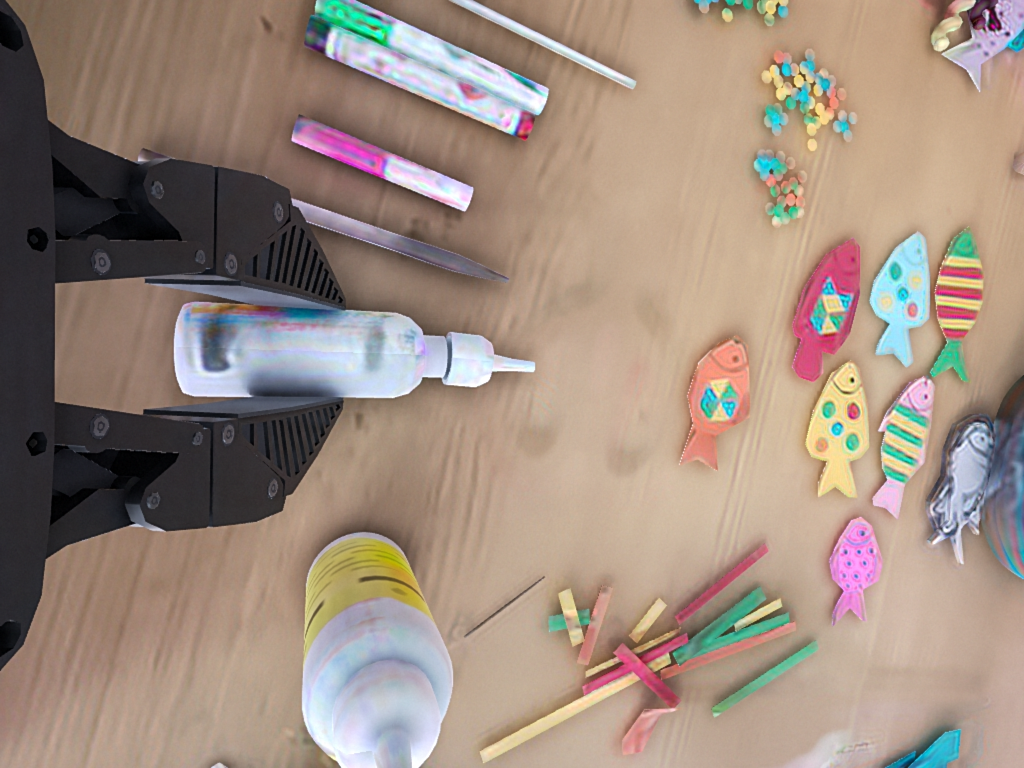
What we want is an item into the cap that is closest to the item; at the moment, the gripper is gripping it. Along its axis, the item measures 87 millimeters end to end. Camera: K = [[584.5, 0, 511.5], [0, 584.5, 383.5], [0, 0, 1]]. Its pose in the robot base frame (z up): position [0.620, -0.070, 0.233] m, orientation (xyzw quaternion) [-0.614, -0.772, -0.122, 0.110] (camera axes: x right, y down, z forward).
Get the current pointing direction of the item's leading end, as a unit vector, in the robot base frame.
[-0.20, 0.98, -0.02]
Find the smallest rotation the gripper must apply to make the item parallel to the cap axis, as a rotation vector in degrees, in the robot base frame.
[1, 0, -4]
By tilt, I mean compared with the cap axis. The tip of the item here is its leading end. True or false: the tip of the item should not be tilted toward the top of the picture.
True
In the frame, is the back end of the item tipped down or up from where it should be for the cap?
down
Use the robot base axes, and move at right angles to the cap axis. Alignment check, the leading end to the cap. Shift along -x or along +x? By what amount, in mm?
0.3 mm +x
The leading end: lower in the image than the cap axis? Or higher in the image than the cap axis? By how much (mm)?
0.3 mm higher
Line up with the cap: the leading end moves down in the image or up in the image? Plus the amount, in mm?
0.3 mm down
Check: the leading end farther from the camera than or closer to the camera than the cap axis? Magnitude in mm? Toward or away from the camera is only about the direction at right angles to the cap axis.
0.1 mm farther
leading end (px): [442, 356]
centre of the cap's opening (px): [447, 358]
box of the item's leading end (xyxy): [438, 336, 447, 377]
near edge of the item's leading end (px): [447, 357]
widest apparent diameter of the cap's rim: 44 px
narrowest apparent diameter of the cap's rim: 9 px
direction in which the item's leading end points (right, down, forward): [0.94, 0.01, 0.34]
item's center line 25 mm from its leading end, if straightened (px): [374, 349]
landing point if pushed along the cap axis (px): [447, 357]
